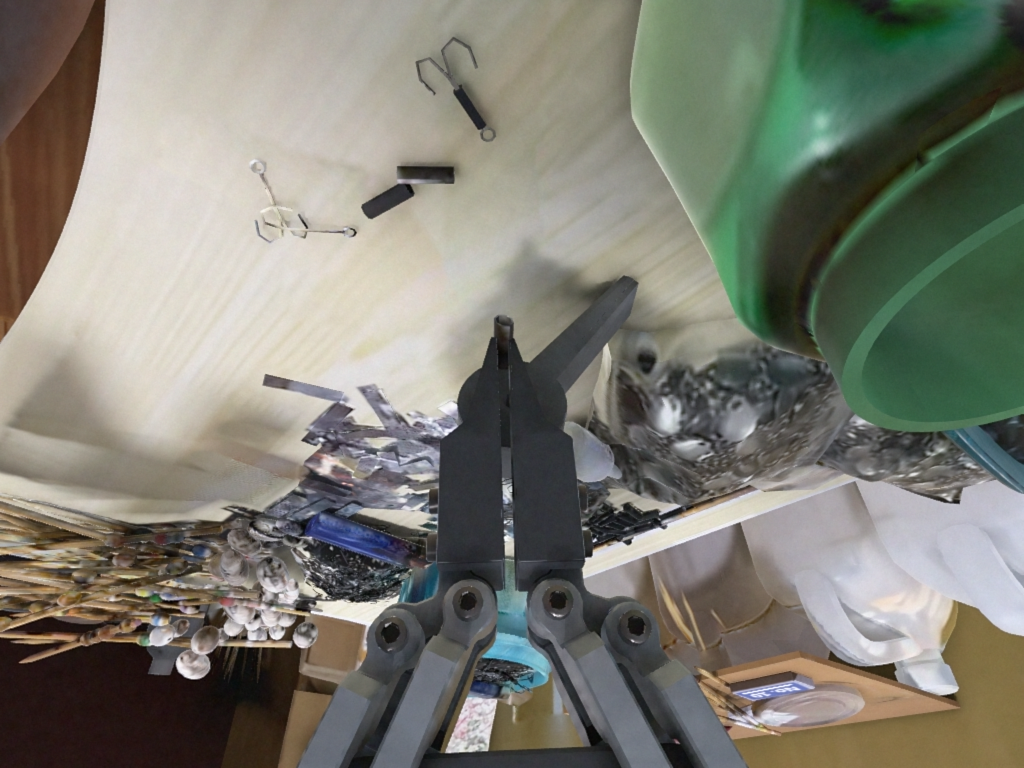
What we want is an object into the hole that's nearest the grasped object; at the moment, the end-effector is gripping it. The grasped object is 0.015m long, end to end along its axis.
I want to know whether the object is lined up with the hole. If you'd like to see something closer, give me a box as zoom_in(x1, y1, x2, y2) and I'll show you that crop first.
zoom_in(430, 310, 560, 440)
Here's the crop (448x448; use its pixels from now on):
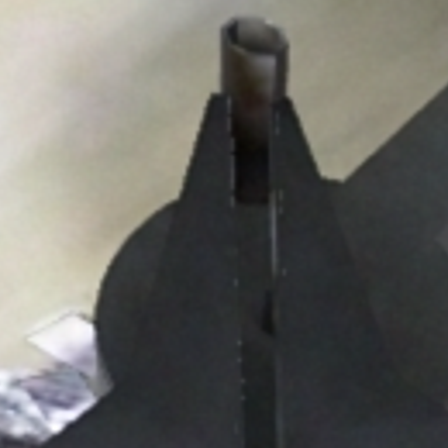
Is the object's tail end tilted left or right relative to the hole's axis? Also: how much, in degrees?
Left, 0.1°
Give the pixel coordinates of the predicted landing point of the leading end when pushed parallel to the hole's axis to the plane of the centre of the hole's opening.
[247, 327]
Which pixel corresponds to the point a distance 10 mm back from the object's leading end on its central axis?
[253, 87]
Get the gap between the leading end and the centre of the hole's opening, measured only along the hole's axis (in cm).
1.9 cm
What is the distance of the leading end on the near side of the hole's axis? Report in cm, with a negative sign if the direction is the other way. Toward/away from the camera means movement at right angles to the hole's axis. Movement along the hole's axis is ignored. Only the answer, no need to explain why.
0.1
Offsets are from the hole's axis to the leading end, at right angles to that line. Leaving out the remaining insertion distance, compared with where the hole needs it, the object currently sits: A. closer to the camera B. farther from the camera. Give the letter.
A
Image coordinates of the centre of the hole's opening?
[283, 314]
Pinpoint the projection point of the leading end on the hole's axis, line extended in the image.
[290, 171]
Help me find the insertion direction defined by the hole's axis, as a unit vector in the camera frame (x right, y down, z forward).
[-0.03, 0.62, 0.79]
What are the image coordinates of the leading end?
[250, 184]
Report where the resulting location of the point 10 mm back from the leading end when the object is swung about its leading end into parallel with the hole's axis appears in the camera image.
[253, 96]
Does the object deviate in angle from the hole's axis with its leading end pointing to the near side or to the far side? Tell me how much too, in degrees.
Near side, 5.5°
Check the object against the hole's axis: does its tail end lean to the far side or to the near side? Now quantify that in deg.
Far side, 5.5°
